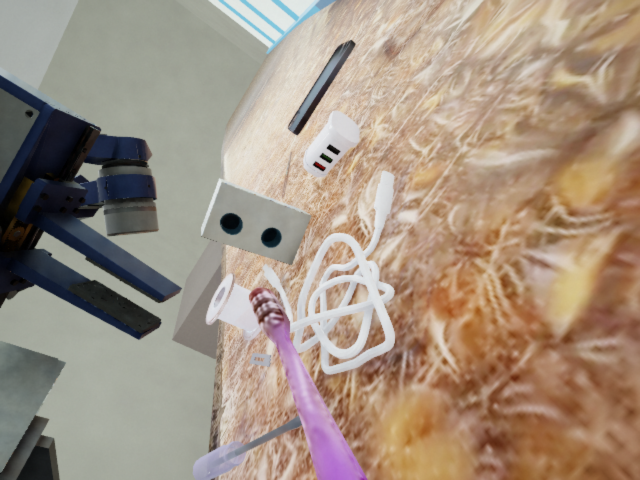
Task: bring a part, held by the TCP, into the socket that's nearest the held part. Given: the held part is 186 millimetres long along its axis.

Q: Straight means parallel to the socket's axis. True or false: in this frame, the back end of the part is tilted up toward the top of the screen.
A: False

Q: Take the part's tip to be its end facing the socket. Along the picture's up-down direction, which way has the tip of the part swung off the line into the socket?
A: Upward

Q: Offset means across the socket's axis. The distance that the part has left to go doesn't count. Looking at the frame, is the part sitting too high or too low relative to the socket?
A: Too low

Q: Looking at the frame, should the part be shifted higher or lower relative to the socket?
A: Higher

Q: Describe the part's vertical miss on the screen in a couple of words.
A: Too far down

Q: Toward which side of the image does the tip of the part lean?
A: Left

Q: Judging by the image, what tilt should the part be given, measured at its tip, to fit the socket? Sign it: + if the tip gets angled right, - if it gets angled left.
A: 4.8°
